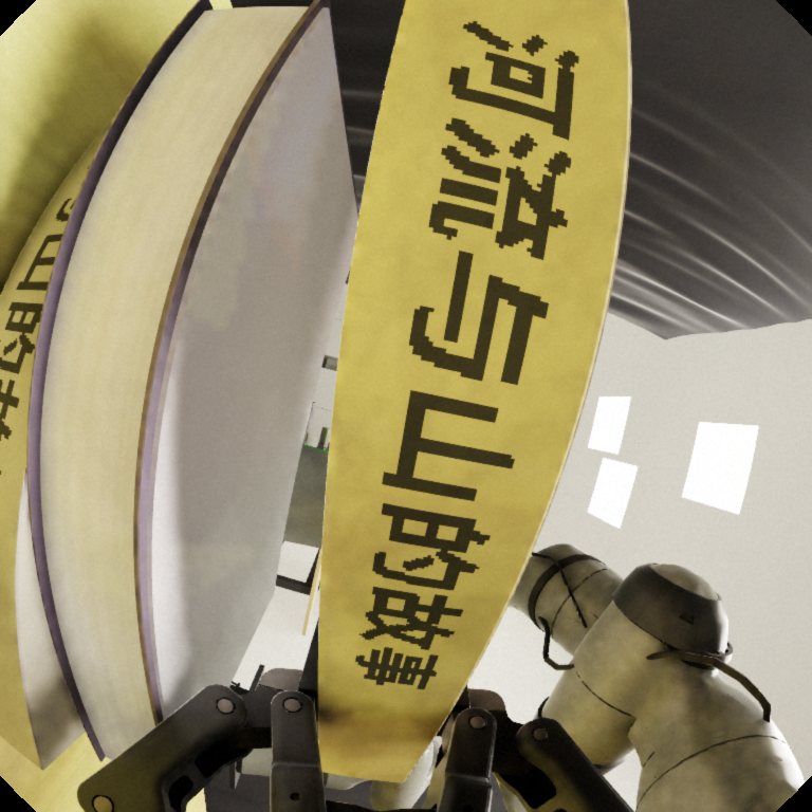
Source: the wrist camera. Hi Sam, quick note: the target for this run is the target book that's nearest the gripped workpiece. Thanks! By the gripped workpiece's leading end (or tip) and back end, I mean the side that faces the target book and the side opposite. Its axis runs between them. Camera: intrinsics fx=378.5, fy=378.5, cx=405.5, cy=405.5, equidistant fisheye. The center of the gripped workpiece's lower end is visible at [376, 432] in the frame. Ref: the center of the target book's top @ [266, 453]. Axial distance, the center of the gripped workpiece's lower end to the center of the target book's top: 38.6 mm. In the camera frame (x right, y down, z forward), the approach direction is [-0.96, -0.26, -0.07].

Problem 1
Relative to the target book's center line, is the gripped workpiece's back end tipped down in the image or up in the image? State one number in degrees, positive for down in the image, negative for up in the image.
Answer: -4.2

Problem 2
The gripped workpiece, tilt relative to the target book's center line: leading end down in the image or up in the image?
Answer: down

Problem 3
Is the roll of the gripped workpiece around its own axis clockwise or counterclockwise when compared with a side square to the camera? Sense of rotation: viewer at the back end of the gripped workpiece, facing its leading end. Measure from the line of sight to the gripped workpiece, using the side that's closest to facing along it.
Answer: counterclockwise

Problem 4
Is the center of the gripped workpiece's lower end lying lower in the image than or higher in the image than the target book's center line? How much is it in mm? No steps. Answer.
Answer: higher, 19.0 mm

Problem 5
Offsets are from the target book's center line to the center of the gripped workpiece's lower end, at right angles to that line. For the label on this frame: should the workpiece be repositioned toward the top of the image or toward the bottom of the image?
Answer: Bottom

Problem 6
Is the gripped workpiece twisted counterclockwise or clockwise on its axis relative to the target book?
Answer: counterclockwise

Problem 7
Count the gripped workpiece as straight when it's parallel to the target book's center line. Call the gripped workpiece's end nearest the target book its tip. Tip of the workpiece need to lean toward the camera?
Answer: Yes

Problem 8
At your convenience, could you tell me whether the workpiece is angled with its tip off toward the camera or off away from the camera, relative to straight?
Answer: Away

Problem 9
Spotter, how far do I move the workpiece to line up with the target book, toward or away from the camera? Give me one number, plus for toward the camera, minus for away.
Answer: +5.2 mm

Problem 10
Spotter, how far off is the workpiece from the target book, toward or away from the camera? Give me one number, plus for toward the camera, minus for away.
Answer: -5.2 mm
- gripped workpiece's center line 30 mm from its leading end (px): [452, 445]
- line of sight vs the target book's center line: 75.6 degrees
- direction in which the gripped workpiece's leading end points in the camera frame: [-0.98, -0.17, 0.01]
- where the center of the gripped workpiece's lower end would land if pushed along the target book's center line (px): [282, 406]
